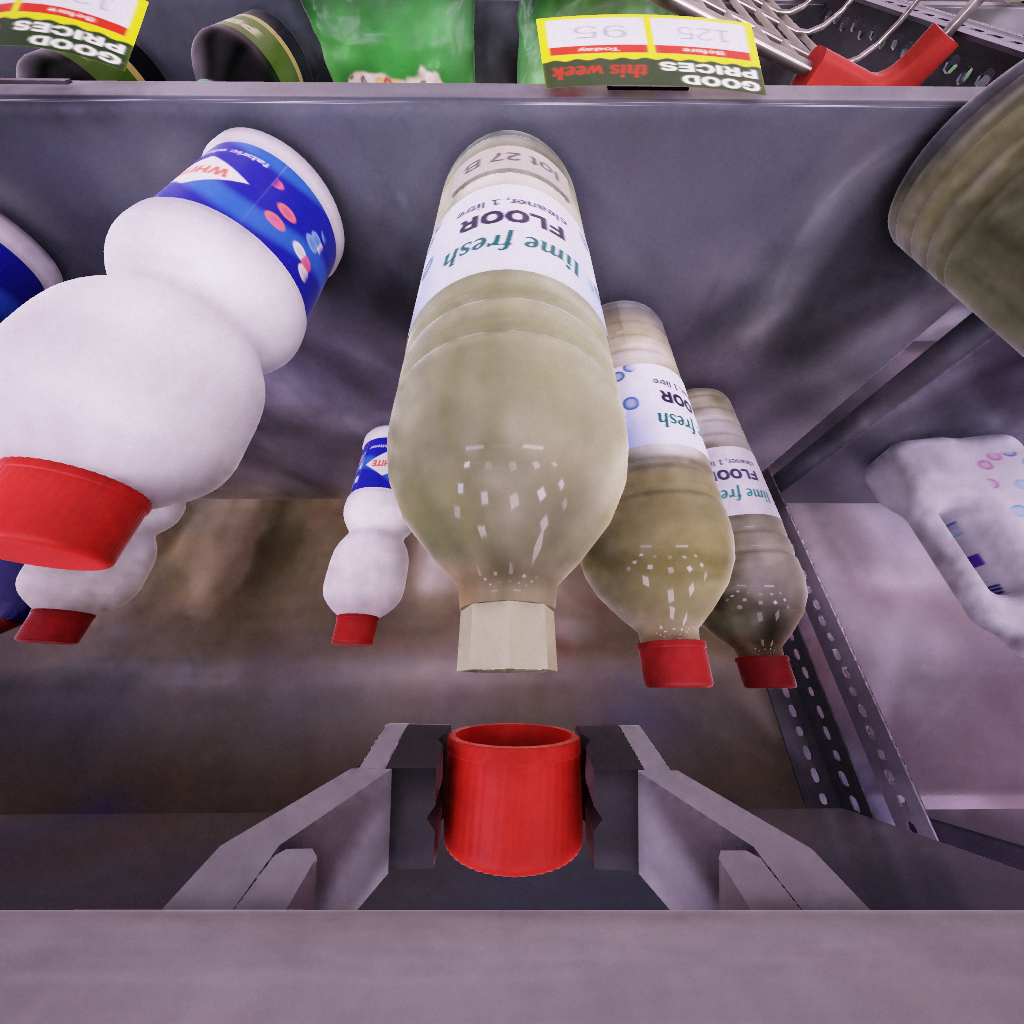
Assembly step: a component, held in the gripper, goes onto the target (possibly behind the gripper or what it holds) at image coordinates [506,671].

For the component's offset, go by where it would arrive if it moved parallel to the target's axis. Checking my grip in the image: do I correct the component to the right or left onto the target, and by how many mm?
Left, 1.7 mm
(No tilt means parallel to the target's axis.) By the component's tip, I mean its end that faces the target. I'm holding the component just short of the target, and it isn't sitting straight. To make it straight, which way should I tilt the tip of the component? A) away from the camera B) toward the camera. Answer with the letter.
A
